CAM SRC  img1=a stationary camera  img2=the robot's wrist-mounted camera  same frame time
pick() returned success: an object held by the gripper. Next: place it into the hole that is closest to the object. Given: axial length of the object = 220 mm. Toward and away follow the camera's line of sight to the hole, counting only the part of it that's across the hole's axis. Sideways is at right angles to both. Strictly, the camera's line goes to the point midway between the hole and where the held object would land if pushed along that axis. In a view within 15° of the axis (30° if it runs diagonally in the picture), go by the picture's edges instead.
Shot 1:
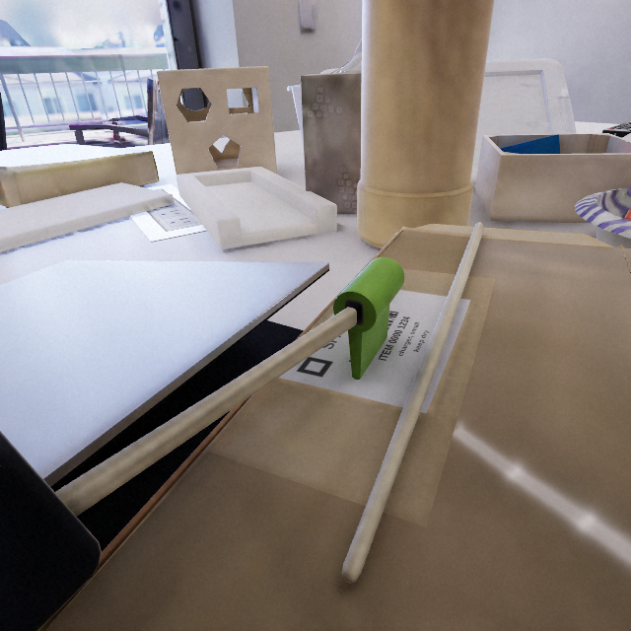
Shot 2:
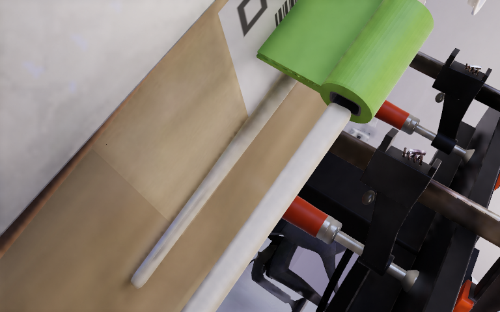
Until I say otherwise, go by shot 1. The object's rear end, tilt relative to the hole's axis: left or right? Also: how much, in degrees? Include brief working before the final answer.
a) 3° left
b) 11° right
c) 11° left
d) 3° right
Leading end at (352, 315)
50 mm back along its center line: (218, 402)
If it were straight, that would be at (257, 429)
The difference has a component of 48.2 px left
At about 4.87 px/mm, that's 48.2 / 4.87 = 9.9 mm
Its rear end leans asin(9.9 / 50) = 11° that way, so its leading end points right
Answer: c
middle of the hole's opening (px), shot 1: (354, 312)
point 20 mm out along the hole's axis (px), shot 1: (324, 347)
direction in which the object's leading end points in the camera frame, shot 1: [0.62, -0.36, 0.69]
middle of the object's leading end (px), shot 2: (340, 110)
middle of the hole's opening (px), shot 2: (345, 103)
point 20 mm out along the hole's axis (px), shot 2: (295, 173)
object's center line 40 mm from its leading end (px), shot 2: (242, 251)
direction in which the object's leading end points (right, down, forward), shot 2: [0.54, -0.70, 0.46]
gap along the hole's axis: 1.9 mm
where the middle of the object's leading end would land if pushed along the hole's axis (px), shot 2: (344, 104)
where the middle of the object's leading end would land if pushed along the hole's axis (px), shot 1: (354, 312)
